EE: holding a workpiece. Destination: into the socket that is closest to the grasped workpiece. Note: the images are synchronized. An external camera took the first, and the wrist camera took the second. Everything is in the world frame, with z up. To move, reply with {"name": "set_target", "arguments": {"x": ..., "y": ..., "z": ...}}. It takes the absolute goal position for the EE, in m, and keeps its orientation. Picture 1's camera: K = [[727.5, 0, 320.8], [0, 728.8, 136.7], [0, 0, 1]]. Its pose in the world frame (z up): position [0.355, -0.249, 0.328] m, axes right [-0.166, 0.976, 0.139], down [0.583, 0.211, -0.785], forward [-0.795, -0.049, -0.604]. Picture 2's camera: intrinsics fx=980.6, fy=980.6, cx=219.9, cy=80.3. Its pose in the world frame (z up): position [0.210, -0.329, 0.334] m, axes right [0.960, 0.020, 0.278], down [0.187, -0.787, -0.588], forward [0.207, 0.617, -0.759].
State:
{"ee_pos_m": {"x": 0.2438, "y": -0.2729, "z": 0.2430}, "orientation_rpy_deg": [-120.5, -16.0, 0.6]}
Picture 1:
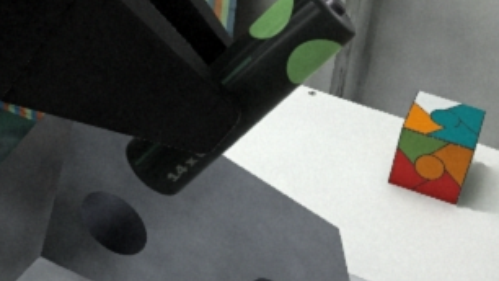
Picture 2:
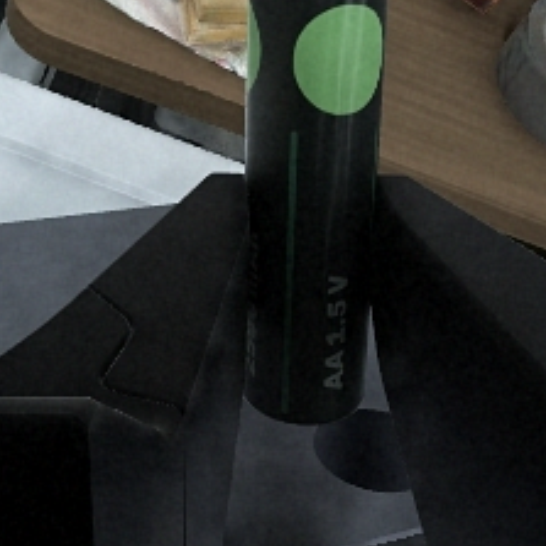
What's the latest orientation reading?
[-120.5, -16.0, 0.6]

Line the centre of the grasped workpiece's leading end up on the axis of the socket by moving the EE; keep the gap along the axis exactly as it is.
{"name": "set_target", "arguments": {"x": 0.2534, "y": -0.2716, "z": 0.2444}}

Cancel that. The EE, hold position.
{"name": "set_target", "arguments": {"x": 0.2438, "y": -0.2729, "z": 0.2430}}
